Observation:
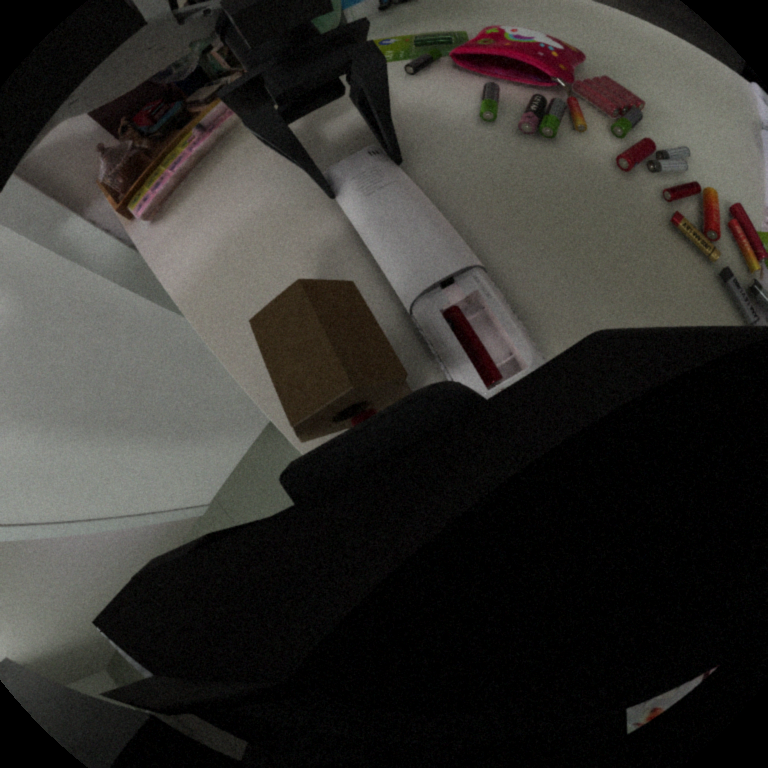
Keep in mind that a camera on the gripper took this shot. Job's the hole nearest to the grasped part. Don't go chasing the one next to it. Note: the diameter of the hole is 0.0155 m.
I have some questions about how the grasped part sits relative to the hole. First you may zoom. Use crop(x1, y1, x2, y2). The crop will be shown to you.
crop(300, 360, 410, 470)
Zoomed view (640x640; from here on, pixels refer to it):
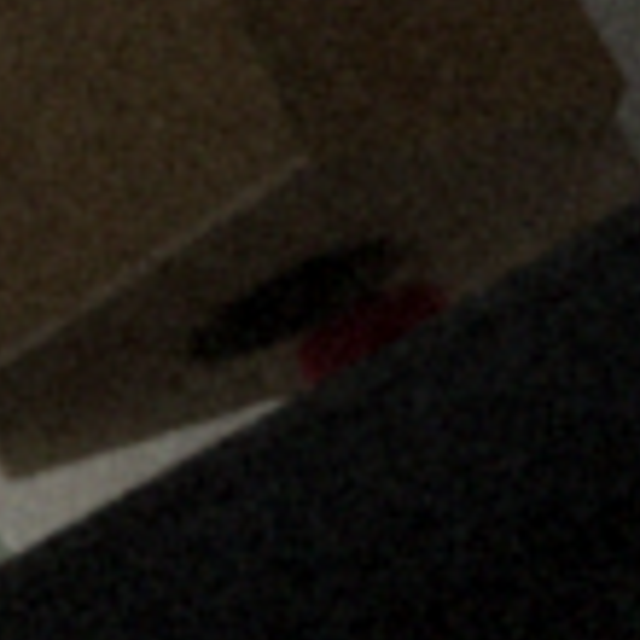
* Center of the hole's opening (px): (297, 302)
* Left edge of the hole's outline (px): (184, 359)
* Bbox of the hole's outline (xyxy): [183, 237, 408, 363]
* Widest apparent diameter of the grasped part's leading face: 171 px
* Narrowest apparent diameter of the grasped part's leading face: 51 px
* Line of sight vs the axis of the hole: 76 degrees
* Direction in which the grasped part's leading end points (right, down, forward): [-0.46, -0.82, 0.34]
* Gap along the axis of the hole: 3.3 mm
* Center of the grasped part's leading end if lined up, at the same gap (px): (321, 349)

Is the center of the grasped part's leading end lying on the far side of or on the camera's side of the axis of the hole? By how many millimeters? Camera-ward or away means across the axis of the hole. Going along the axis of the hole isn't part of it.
1.8 mm to the camera's side

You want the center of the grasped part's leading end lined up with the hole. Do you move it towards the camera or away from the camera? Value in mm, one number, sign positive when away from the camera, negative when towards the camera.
+1.8

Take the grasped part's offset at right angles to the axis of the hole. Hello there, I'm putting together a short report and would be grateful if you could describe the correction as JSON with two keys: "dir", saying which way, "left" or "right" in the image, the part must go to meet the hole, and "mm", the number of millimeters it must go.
{"dir": "left", "mm": 3.2}

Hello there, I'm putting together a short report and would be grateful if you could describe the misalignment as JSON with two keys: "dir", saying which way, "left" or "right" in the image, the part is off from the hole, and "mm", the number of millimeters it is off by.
{"dir": "right", "mm": 3.2}

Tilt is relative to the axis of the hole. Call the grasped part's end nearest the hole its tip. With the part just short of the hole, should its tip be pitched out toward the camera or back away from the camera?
Out toward the camera

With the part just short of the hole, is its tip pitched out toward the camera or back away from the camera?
Back away from the camera
